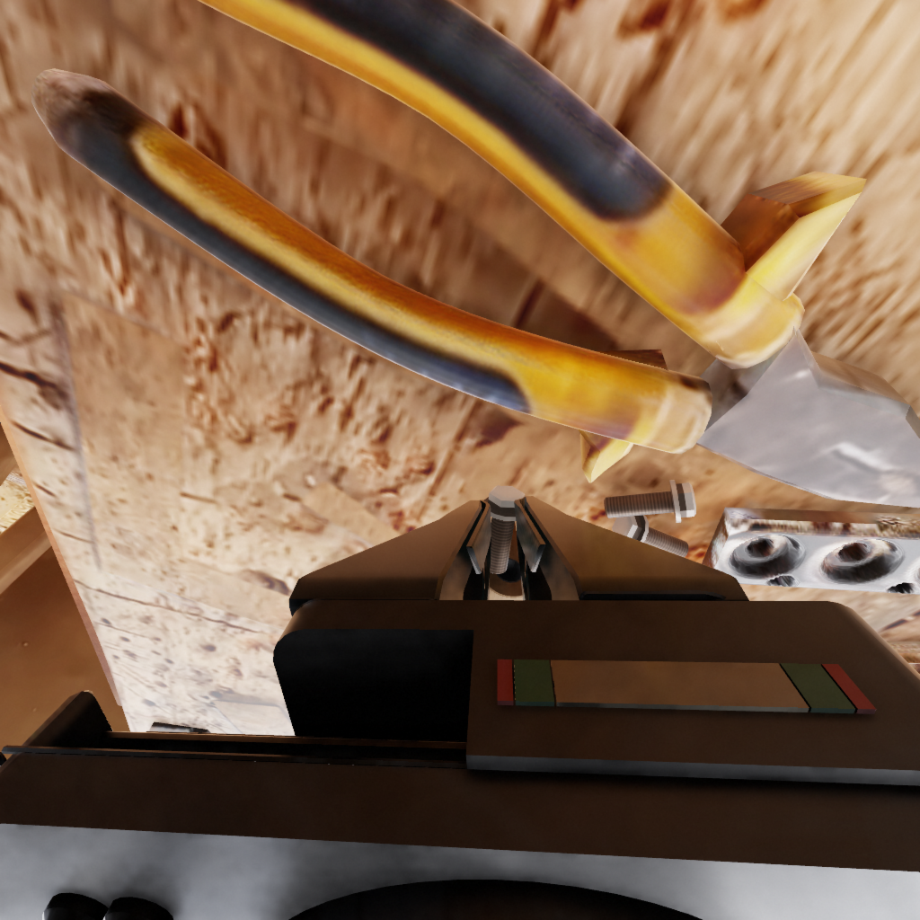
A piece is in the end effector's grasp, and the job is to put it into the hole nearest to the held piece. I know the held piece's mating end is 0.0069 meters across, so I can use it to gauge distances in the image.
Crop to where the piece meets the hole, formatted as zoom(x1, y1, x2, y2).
zoom(420, 460, 570, 610)
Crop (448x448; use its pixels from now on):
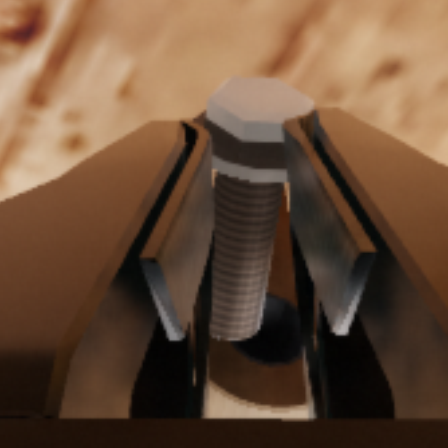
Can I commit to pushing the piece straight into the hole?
Not yet. Tilt the piece's rear end 5° to the right and 18° nearer to the camera, pivoting on its leading end. Shift the piece 4.4 mm to the right and 3.2 mm further from the camera. Then guide it straight in.
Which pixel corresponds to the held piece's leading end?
(226, 324)
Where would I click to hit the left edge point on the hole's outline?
(230, 317)
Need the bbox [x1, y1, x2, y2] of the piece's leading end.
[193, 305, 258, 344]
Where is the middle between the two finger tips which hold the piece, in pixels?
(255, 188)
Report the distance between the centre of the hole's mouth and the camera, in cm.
14.9 cm
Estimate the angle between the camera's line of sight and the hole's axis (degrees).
38°
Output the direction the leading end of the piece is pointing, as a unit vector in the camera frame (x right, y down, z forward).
[-0.10, 0.92, 0.37]
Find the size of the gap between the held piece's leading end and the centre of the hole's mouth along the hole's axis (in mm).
2.9 mm
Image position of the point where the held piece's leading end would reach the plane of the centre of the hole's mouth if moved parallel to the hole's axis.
(222, 341)
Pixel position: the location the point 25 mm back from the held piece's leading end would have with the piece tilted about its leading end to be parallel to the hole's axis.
(267, 160)
